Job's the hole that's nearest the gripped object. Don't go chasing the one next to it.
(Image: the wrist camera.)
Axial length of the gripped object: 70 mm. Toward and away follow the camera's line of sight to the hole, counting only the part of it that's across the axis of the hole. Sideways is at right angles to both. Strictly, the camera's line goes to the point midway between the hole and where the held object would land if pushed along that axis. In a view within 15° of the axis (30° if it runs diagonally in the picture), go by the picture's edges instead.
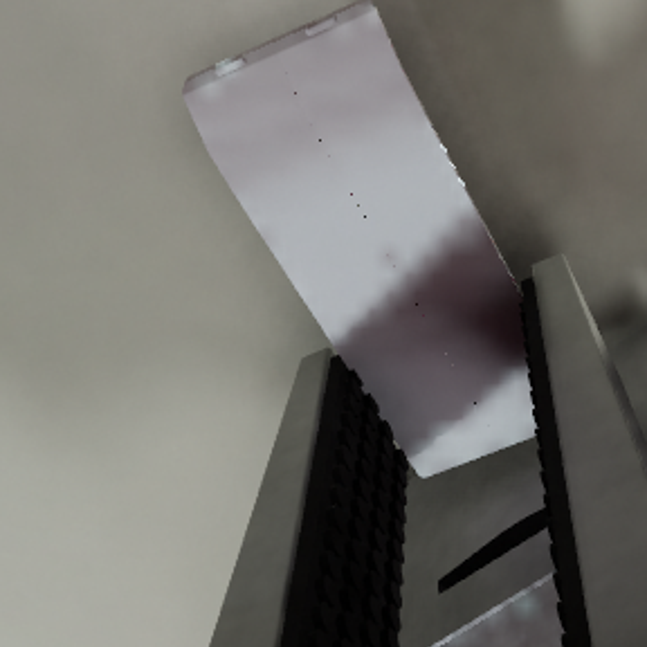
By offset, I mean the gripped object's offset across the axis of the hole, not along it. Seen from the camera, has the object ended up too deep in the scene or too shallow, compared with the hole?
Too deep
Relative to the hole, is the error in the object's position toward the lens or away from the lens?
Away from the lens
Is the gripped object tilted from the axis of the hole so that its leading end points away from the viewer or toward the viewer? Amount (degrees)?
12 degrees away
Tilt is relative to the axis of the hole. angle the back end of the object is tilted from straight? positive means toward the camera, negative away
+12°
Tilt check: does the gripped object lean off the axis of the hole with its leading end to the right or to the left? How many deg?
9 degrees left
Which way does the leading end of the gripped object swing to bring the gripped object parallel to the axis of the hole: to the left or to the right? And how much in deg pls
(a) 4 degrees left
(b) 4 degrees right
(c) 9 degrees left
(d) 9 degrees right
d
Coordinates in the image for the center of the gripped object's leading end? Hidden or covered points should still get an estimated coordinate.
[502, 443]
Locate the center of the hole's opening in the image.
[515, 535]
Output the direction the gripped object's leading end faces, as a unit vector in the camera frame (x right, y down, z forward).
[0.41, 0.79, 0.46]
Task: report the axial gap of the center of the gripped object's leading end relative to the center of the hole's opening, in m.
0.004
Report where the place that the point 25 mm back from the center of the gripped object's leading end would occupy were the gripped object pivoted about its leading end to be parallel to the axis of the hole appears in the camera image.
[393, 325]
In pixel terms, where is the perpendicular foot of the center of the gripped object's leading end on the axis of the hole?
[497, 515]
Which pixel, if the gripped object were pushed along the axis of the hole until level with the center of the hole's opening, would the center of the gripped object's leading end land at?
[519, 461]
